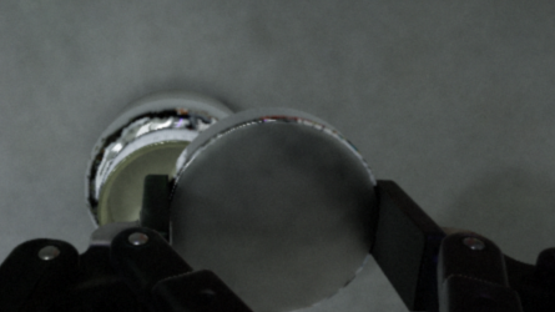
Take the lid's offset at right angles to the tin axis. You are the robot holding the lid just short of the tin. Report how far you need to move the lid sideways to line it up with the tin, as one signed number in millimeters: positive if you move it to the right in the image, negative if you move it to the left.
-31.8 mm
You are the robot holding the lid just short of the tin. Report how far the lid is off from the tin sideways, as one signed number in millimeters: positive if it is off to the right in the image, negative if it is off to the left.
+31.8 mm
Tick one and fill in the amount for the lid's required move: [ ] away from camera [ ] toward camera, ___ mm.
Away from camera, 14.7 mm
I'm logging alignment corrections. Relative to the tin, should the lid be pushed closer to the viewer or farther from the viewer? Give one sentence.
It should be pushed farther from the viewer.
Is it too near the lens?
Yes
